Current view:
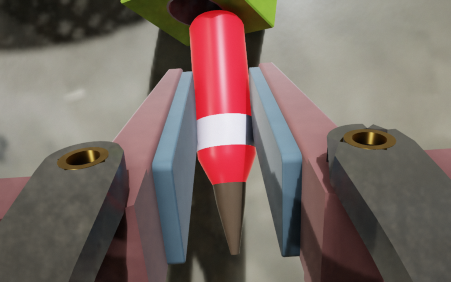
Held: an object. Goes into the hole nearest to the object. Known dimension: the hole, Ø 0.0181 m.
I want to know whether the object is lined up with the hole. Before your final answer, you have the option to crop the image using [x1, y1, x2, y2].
[60, 0, 330, 270]
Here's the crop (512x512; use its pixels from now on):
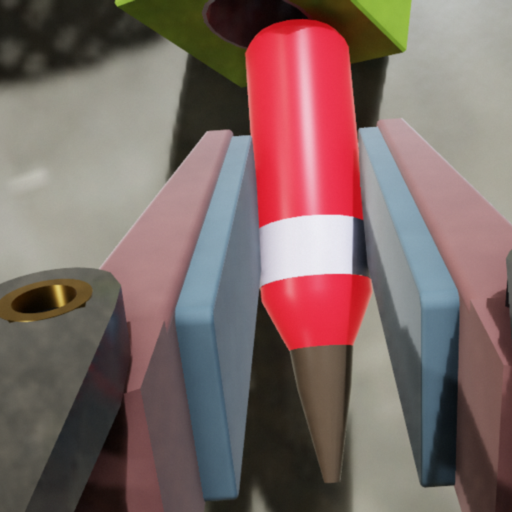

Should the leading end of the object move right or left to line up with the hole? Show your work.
Leading end at (296, 43), hole at (259, 24)
Gap along the axis ≈ 2.6 mm
Pushed straight in, it lands at (298, 29)
Its miss has a component of 38.6 px right
Scale that way ≈ 5.88 px/mm
Offset = 38.6 / 5.88 = 6.6 mm
Answer: Left

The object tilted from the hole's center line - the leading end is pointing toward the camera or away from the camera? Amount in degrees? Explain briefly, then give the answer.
If it were straight, the object would be seen about 62° from end-on
It's seen about 61° from end-on
Its back end leans 62 - 61 = 1° toward the camera, so its leading end points away from the camera
Answer: 1 degree away

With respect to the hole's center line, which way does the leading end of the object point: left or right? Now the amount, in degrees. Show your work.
Leading end at (296, 43)
50 mm back along its center line: (320, 335)
If it were straight, that would be at (255, 334)
The difference has a component of 63.4 px right
At about 6.38 px/mm, that's 63.4 / 6.38 = 9.9 mm
Its back end leans asin(9.9 / 50) = 11° that way, so its leading end points left
Answer: 11 degrees left

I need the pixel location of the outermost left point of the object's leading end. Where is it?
(246, 43)

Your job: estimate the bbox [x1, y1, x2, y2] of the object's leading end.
[246, 15, 345, 67]

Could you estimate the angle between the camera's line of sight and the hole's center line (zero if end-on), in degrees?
61

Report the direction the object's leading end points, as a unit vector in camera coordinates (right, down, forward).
[-0.08, -0.98, 0.20]

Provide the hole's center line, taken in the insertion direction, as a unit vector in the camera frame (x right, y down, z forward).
[0.12, -0.97, 0.19]
